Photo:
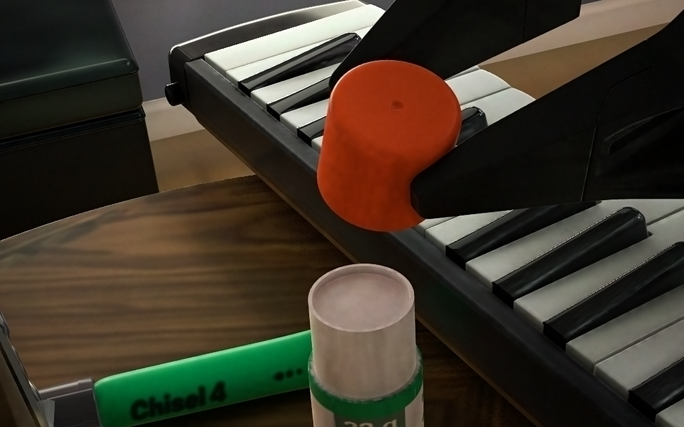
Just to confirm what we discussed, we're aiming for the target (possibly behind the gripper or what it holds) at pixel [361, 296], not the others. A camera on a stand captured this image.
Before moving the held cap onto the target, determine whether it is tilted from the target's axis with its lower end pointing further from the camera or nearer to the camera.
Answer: further
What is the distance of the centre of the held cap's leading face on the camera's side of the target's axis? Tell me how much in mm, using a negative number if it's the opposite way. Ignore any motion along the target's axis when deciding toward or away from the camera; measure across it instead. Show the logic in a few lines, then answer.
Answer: Lower end at [379, 180], target at [361, 296]
Gap along the axis ≈ 26.7 mm
Pushed straight on, it lands at [384, 282]
Its miss has a component of 13.2 px further from the camera
Scale that way ≈ 2.94 px/mm
Offset = 13.2 / 2.94 = 4.5 mm
Answer: -4.5
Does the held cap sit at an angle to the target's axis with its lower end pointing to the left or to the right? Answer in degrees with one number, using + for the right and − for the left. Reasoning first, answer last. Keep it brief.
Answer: Lower end at [379, 180]
20 mm back along its center line: [394, 116]
If it were straight, that would be at [376, 95]
The difference has a component of 16.7 px to the right
At about 5.21 px/mm, that's 16.7 / 5.21 = 3.2 mm
Its upper end leans asin(3.2 / 20) = 9° that way, so its lower end points to the left
Answer: -9
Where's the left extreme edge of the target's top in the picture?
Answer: [307, 299]
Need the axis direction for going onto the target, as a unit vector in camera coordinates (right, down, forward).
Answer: [0.06, 0.81, 0.58]
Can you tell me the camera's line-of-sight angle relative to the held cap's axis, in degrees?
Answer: 39
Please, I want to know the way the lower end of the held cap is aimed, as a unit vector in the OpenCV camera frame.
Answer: [-0.11, 0.59, 0.80]
